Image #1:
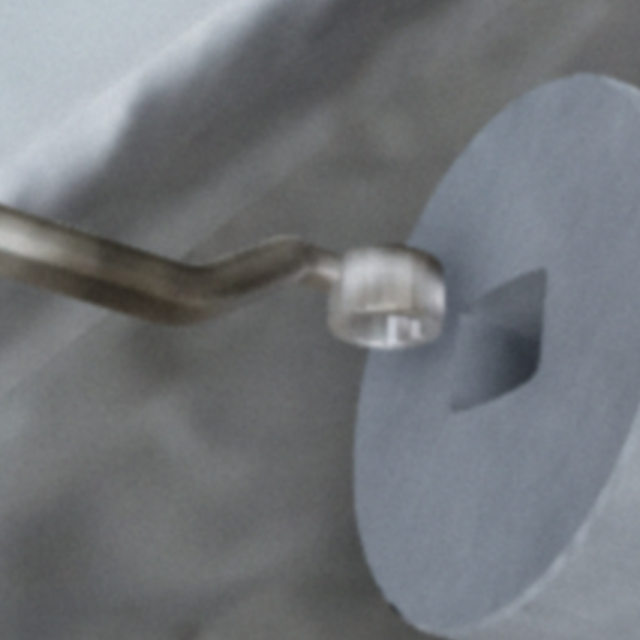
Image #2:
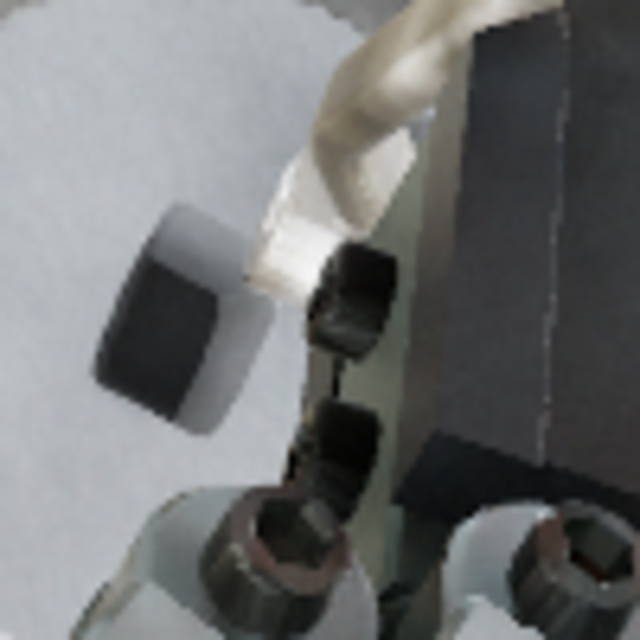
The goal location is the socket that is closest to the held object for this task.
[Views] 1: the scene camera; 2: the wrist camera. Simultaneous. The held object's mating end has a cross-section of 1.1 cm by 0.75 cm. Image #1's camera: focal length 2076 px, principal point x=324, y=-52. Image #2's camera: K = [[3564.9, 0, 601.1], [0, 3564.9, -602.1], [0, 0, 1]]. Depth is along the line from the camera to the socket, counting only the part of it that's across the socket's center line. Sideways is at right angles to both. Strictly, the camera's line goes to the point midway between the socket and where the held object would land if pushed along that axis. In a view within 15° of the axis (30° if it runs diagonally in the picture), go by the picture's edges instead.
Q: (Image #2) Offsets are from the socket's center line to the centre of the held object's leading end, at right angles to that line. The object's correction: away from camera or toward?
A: Toward the camera.
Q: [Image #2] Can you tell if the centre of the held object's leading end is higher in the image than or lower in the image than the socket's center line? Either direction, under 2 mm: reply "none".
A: none
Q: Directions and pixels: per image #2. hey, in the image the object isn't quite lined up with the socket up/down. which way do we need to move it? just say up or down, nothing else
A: down
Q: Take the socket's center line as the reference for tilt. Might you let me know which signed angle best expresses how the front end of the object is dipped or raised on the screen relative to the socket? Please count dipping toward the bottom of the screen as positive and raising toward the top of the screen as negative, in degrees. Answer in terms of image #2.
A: +3°
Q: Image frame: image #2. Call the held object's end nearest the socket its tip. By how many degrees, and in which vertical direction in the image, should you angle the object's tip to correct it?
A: 3° up
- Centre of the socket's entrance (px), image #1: x=497, y=341
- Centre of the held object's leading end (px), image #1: x=439, y=309
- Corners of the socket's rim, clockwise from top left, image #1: x=460, y=305, x=548, y=260, x=537, y=380, x=447, y=419
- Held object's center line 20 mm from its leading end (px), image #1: x=249, y=252
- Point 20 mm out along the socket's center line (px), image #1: x=311, y=273
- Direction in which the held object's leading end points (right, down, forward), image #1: [0.90, 0.32, 0.29]
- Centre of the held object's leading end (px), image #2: x=292, y=253
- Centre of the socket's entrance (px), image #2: x=192, y=318
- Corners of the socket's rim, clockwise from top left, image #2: x=168, y=192, x=299, y=264, x=216, y=447, x=80, y=375
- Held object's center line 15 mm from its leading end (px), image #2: x=362, y=201
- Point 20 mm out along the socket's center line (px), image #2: x=274, y=274
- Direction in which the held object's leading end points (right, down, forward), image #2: [-0.40, 0.44, 0.80]
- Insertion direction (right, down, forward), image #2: [-0.39, 0.37, 0.84]
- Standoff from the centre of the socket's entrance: 2.5 mm
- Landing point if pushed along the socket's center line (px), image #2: x=282, y=259
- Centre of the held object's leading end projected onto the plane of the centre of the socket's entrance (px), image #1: x=461, y=317
